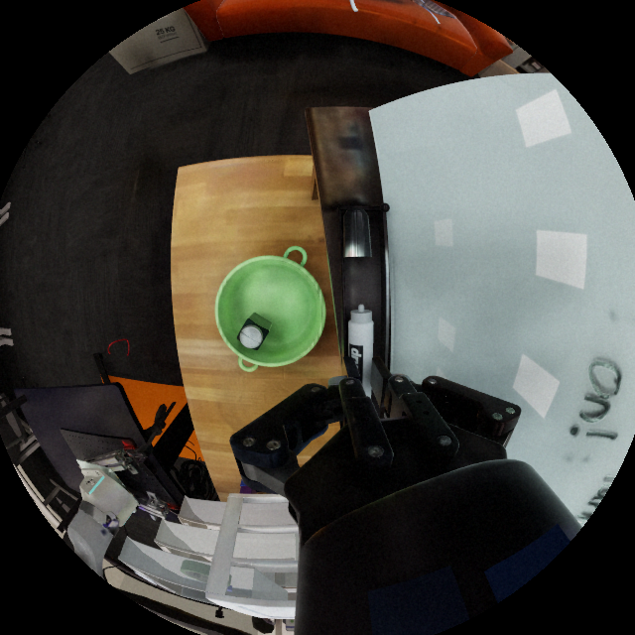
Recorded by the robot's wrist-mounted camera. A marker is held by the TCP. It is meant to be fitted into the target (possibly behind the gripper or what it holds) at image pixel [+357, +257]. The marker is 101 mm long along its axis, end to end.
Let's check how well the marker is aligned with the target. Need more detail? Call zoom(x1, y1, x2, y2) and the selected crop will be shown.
zoom(260, 220, 440, 400)
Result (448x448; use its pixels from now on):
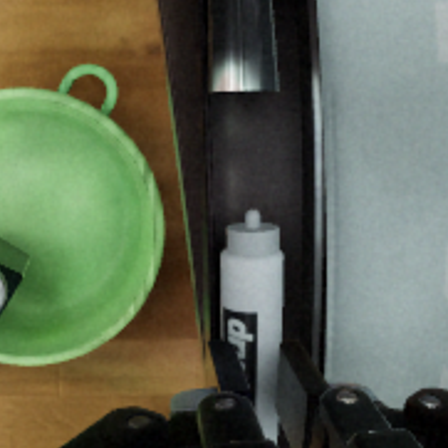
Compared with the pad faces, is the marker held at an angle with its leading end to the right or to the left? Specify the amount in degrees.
0.8° left
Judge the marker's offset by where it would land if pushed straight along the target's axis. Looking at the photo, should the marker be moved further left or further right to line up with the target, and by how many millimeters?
Further left, 1.5 mm
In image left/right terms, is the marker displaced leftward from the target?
No
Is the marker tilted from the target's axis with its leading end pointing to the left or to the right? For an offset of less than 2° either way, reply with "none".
none
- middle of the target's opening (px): (244, 91)
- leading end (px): (252, 209)
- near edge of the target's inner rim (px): (243, 90)
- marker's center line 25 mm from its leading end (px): (252, 296)
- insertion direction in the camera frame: [-0.04, -0.98, -0.20]
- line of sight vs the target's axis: 87.2°
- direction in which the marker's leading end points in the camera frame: [-0.05, -0.98, -0.21]
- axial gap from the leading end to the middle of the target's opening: 32.0 mm
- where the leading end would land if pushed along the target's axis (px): (249, 91)
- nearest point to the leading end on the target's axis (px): (247, 209)
